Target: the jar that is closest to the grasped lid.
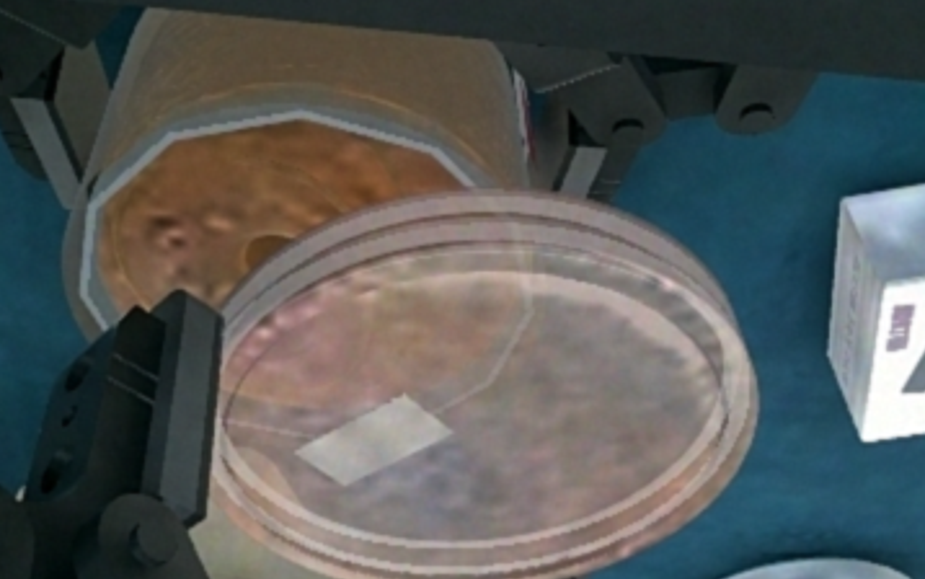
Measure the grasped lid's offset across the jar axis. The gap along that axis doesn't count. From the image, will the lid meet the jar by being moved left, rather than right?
Yes

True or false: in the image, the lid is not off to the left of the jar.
True

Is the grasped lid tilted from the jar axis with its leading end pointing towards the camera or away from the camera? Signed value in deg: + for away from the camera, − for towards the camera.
1

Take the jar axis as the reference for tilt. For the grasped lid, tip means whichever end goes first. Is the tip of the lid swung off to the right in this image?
No.

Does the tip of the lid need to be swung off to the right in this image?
Yes.
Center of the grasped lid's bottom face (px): x=470, y=400
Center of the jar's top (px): x=310, y=303
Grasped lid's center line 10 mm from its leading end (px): x=474, y=449
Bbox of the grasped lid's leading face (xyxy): [200, 185, 740, 542]
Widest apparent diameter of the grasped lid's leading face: 542 px
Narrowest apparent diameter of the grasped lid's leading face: 353 px
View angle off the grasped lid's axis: 50°
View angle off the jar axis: 45°
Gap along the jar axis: 0.0207 m
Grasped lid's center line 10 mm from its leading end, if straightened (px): x=472, y=450
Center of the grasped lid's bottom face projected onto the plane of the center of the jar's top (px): x=466, y=310
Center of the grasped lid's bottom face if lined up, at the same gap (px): x=300, y=394
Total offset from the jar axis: 0.0276 m
